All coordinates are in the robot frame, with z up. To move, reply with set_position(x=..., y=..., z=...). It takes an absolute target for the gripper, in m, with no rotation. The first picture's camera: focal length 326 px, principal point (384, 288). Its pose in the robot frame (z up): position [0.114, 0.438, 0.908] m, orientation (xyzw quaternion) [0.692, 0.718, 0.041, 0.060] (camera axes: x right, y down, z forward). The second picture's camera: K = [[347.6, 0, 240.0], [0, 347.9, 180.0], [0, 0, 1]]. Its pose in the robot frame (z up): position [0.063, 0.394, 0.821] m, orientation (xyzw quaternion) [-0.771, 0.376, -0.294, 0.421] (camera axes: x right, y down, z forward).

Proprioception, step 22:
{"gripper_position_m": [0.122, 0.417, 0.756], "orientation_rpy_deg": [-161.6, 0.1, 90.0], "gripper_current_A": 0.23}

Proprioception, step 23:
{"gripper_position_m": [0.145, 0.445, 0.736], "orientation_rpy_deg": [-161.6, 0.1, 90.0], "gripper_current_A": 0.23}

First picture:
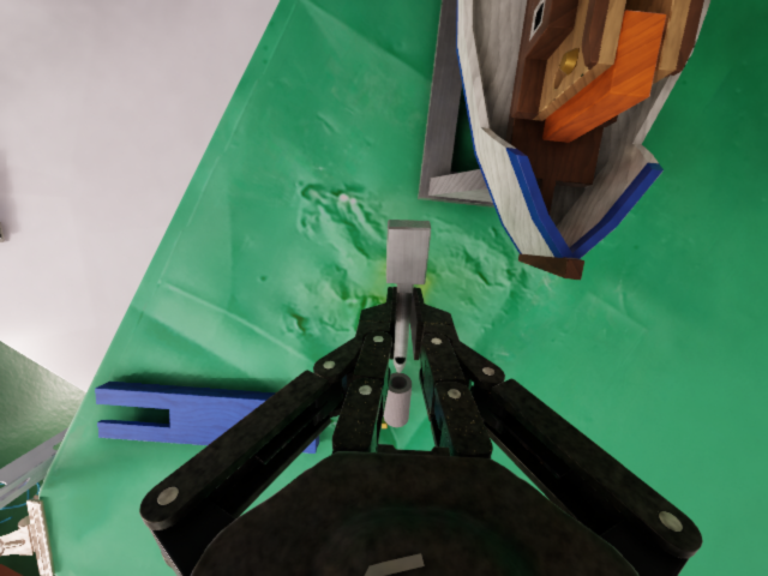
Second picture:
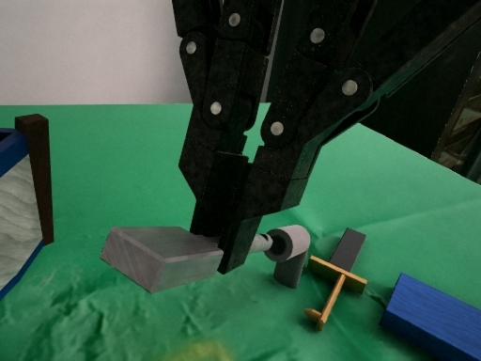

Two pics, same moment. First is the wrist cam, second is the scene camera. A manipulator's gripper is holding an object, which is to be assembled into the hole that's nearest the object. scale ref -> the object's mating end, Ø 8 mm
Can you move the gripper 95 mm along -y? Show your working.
Now at [0.145, 0.445, 0.736]
Move by [0.000, -0.095, 0.000]
x: 0.145 + 0.000 = 0.145
y: 0.445 - 0.095 = 0.350
z: 0.736 + 0.000 = 0.736
So: set_position(x=0.145, y=0.350, z=0.736)

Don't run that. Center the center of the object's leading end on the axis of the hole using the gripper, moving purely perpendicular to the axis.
set_position(x=0.143, y=0.445, z=0.732)

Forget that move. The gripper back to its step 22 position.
set_position(x=0.122, y=0.417, z=0.756)
